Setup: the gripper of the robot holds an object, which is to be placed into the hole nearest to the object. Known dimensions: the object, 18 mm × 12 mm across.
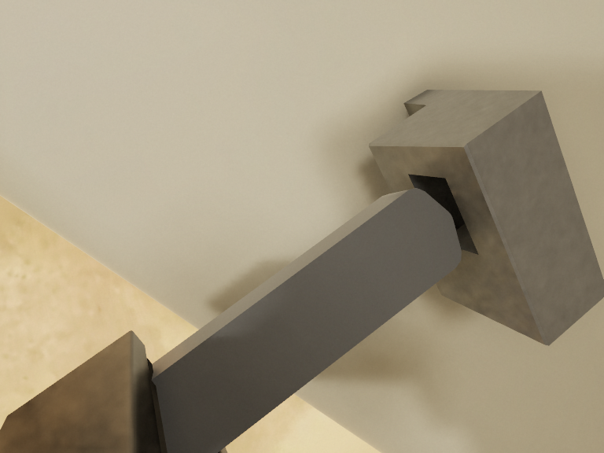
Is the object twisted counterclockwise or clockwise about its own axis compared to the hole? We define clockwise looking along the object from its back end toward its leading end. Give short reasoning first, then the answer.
Across its leading end, its midline runs from (422, 196) to (447, 236)
Matched to the hole, that would run from (425, 196) to (444, 235)
So it's rolled about 13° counterclockwise
Final answer: counterclockwise

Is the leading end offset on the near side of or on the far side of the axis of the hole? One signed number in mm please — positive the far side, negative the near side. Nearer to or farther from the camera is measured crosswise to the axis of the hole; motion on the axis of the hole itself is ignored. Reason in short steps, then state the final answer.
Leading end at (435, 216), hole at (442, 213)
Gap along the axis ≈ 2.6 mm
Pushed straight in, it lands at (444, 209)
Its miss has a component of 4.0 px to the near side
Scale that way ≈ 2.24 px/mm
Offset = 4.0 / 2.24 = 1.8 mm
Final answer: -1.8

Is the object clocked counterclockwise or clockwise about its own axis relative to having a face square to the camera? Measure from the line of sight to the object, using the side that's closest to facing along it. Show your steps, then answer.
Across its leading end, its midline runs from (422, 196) to (447, 236)
Square to the camera, that would run from (419, 197) to (450, 235)
So it's rolled about 16° clockwise
Final answer: clockwise

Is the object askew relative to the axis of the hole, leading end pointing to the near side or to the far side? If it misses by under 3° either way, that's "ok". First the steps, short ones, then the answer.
If it were straight, the object would be seen about 64° from end-on
It's seen about 64° from end-on
Its back end leans 64 - 64 = 0°
Final answer: ok

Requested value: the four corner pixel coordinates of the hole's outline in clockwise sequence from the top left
(408, 174), (445, 178), (478, 254), (440, 242)

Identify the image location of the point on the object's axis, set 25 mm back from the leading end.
(340, 287)

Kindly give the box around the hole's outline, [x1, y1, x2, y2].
[408, 174, 478, 254]

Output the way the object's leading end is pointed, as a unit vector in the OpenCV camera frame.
[0.80, -0.56, 0.22]

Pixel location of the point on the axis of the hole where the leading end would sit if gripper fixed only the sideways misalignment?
(433, 220)

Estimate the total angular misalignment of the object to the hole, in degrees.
1
